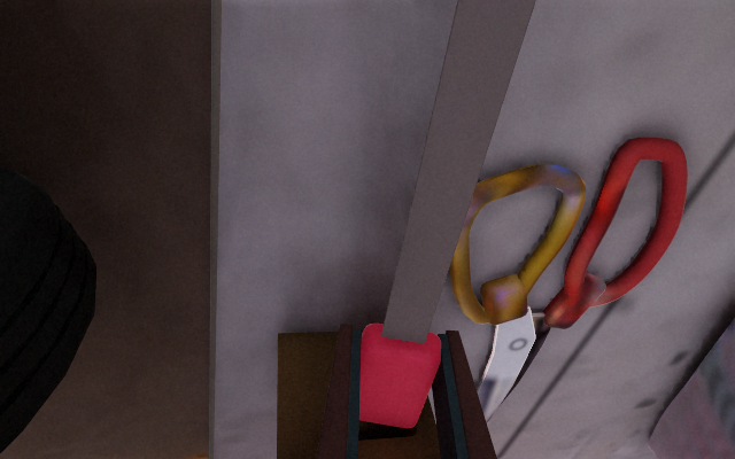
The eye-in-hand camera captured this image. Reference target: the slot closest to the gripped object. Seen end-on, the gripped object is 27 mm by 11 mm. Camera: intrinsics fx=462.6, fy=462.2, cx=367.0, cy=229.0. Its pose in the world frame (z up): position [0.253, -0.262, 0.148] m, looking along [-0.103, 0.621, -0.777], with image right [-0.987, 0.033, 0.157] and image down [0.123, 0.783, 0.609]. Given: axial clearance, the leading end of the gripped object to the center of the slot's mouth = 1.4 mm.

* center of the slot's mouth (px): (381, 423)
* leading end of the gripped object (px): (383, 413)
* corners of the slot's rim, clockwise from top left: (345, 412), (411, 407), (418, 435), (348, 441)
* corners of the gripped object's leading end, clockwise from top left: (356, 397), (413, 406), (411, 430), (353, 420)
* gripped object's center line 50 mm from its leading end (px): (399, 351)
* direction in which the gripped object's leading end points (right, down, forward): [-0.08, 0.70, 0.71]
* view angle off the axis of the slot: 31°
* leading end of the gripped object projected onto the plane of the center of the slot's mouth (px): (383, 415)
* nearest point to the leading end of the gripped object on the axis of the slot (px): (382, 422)
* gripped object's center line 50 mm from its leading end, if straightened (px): (404, 334)

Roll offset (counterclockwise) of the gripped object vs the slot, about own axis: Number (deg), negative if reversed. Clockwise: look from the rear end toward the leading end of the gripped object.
-15

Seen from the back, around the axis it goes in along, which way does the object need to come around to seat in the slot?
Counterclockwise

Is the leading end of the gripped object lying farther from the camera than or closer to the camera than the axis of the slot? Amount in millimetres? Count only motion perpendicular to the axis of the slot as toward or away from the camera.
farther, 3.8 mm

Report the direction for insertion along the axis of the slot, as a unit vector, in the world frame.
[0.16, 0.99, 0.00]

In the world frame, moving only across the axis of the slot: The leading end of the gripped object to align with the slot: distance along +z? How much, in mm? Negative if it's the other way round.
3.6

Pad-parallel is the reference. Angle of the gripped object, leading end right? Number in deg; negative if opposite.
-1

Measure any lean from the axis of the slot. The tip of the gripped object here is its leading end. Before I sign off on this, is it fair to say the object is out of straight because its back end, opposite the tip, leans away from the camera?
No

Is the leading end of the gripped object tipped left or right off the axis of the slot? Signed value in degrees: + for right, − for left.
0

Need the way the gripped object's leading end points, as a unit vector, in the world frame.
[0.10, 0.99, -0.13]

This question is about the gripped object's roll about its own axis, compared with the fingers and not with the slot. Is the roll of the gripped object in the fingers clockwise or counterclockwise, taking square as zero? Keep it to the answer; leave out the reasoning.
clockwise

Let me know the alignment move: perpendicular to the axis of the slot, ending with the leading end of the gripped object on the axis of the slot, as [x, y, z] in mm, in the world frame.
[1.3, -0.2, 3.6]
